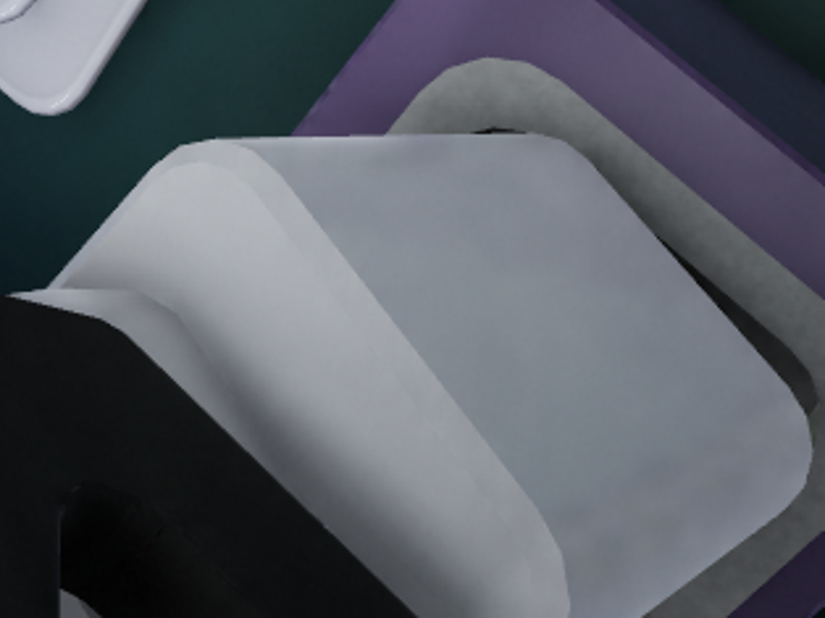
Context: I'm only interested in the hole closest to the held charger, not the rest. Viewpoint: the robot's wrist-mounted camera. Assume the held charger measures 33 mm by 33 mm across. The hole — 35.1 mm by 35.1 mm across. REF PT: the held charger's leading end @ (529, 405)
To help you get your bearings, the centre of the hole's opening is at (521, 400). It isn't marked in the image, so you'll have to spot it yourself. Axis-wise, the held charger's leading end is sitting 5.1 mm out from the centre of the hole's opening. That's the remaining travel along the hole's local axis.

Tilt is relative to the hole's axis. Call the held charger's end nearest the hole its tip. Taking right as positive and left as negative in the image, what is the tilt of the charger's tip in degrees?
11°

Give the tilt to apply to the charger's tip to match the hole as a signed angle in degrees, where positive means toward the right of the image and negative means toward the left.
-11°

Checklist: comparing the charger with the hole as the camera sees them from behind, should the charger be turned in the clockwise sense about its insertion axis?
No

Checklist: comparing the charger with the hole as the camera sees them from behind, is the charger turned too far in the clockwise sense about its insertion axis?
Yes

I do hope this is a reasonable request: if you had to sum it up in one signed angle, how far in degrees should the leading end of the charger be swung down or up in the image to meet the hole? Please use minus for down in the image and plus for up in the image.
+8°

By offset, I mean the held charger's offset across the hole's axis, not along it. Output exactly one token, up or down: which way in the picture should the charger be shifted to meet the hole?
down

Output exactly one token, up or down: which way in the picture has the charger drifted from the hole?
up
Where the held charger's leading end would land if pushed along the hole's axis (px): (544, 385)
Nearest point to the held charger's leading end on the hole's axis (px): (505, 421)
